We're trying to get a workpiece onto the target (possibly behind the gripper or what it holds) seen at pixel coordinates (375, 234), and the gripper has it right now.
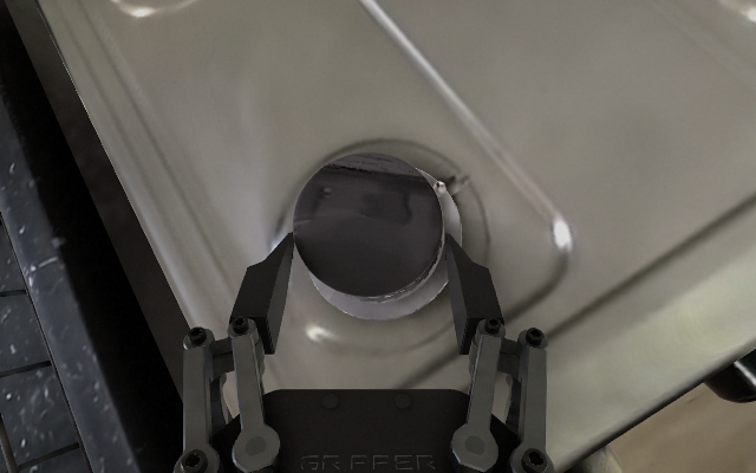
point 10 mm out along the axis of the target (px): (370, 230)
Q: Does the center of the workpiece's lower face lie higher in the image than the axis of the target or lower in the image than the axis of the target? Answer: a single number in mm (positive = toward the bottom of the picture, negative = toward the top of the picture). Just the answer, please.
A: -3.6
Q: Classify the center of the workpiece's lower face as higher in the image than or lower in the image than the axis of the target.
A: higher
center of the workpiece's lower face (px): (368, 222)
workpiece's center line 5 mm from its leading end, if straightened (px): (365, 220)
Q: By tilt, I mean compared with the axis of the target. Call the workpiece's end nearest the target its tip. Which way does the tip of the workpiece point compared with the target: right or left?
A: Left
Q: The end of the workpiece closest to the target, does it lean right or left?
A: It leans left.
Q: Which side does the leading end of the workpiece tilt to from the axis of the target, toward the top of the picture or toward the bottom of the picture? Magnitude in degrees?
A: down, 7°
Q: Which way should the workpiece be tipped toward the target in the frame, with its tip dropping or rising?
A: rising
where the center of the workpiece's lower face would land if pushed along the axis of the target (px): (374, 227)
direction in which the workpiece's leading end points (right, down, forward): [-0.01, 0.32, 0.95]
